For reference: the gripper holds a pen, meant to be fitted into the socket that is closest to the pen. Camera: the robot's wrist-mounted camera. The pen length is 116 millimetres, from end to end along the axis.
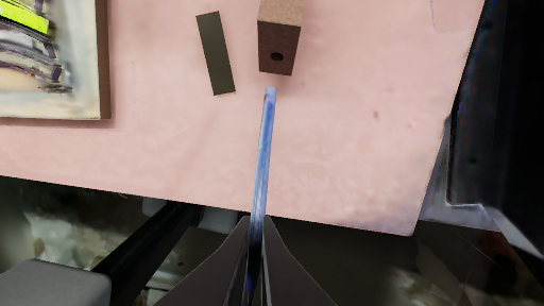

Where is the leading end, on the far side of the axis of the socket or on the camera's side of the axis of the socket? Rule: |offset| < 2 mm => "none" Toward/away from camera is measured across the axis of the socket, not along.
far side

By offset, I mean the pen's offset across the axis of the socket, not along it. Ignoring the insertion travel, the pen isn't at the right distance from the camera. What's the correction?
Bring it closer to the camera.
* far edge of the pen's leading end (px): (270, 93)

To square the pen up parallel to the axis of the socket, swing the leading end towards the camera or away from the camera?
towards
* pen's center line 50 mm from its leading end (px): (263, 166)
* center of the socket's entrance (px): (276, 56)
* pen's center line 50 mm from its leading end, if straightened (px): (258, 167)
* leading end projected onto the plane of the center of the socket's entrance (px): (275, 59)
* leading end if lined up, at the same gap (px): (271, 87)
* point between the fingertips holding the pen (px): (256, 225)
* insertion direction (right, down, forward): [0.14, -0.95, 0.27]
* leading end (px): (270, 90)

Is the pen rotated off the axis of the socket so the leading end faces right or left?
left
